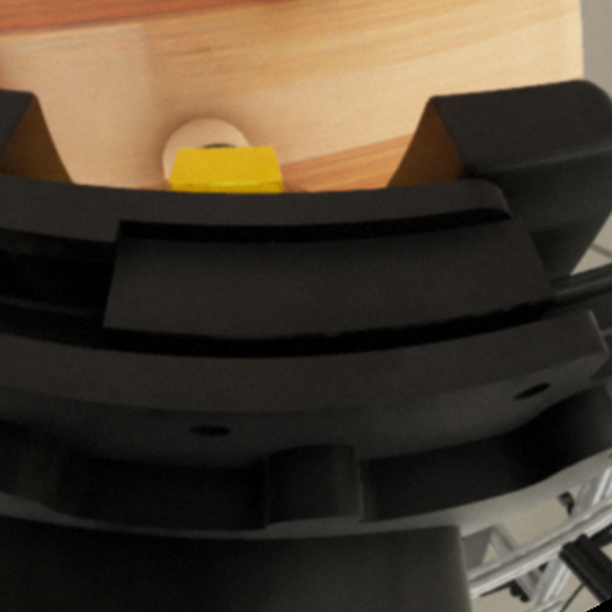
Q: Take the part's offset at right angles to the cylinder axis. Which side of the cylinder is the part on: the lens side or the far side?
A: the far side

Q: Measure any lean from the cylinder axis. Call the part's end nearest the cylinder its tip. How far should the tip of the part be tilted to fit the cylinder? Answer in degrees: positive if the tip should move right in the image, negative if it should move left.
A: -8°

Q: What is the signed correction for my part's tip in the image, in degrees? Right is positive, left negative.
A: -8°

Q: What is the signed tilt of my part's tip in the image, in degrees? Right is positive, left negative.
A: 8°

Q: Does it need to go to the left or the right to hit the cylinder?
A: left

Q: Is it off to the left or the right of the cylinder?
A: right

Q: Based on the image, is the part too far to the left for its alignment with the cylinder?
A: No
